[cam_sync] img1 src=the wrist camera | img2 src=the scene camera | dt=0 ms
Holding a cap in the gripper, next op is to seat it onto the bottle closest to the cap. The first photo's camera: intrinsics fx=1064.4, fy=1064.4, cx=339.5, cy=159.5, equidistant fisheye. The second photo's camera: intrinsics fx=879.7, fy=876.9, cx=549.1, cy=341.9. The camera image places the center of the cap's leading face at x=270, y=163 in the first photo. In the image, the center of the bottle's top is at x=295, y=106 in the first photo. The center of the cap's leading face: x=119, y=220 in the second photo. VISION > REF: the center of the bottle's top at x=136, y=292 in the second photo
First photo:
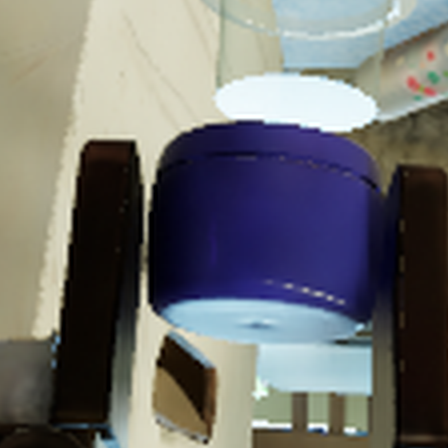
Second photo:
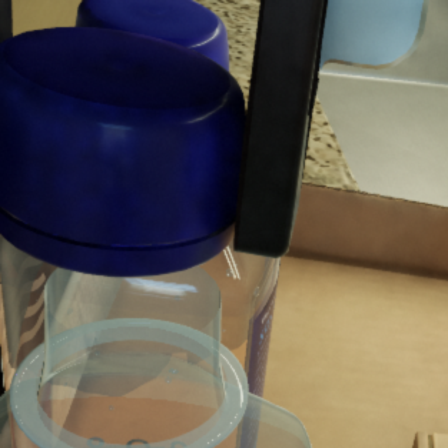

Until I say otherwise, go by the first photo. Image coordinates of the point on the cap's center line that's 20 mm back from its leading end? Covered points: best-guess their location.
x=259, y=307
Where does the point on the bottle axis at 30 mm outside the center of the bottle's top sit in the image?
x=280, y=317
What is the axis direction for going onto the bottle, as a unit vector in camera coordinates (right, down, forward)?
[0.06, -0.95, 0.31]
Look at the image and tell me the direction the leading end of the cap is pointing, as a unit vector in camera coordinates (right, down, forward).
[0.05, -0.93, 0.37]
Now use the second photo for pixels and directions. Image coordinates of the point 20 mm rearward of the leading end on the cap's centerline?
x=122, y=81
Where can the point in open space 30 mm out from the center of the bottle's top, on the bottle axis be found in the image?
x=138, y=99
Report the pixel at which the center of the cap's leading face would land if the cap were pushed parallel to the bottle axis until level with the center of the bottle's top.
x=119, y=276
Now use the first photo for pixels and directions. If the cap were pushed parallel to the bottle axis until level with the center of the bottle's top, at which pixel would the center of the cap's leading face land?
x=276, y=97
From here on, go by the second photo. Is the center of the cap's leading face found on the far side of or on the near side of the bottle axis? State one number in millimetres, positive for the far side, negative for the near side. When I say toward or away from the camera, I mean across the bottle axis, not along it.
3.7
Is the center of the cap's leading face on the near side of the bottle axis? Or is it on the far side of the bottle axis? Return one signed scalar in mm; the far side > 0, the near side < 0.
3.7
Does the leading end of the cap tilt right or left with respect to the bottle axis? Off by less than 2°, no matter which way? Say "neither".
neither
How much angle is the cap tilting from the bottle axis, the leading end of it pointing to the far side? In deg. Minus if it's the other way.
-3.8
